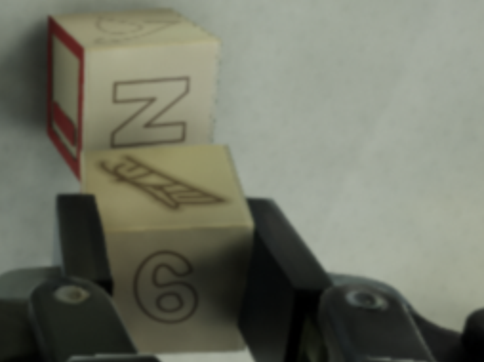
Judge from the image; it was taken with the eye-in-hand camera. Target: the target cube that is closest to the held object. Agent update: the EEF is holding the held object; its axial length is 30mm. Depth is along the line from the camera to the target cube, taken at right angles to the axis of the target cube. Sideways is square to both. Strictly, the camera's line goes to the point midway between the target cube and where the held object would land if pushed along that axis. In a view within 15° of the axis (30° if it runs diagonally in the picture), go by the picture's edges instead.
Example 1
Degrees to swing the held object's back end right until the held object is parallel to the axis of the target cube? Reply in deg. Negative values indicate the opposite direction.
15
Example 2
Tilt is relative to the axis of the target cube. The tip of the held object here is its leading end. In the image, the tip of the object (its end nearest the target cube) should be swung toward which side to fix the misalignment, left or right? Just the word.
left
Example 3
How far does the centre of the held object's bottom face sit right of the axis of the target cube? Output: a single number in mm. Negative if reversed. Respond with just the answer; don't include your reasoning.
-12.9
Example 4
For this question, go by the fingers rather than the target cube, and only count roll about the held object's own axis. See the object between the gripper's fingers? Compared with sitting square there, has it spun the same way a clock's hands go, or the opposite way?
It has spun the opposite way to a clock's hands, by 7°.
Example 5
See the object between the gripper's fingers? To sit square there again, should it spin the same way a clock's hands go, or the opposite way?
It should spin the same way as a clock's hands, by 7°.
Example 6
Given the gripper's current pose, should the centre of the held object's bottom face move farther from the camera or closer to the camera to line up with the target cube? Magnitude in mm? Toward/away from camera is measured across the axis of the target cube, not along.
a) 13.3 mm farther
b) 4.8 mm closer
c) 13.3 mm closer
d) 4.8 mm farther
c
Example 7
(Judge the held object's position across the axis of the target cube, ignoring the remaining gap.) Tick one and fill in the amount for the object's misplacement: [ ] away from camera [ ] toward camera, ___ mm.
Away from camera, 13.3 mm
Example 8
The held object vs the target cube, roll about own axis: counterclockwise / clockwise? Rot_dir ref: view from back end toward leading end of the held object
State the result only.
counterclockwise
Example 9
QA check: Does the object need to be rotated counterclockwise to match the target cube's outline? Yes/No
No
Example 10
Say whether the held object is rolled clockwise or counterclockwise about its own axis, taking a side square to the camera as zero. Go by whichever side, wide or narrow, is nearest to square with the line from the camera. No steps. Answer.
clockwise
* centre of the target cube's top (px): (150, 112)
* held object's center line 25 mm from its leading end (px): (164, 279)
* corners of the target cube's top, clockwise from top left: (84, 48), (223, 39), (209, 171), (79, 183)
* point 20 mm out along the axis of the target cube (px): (186, 148)
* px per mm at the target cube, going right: 4.8
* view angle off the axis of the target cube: 29°
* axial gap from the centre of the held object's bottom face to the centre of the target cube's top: 7.5 mm
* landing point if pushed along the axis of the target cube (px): (140, 192)
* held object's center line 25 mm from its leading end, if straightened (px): (199, 265)
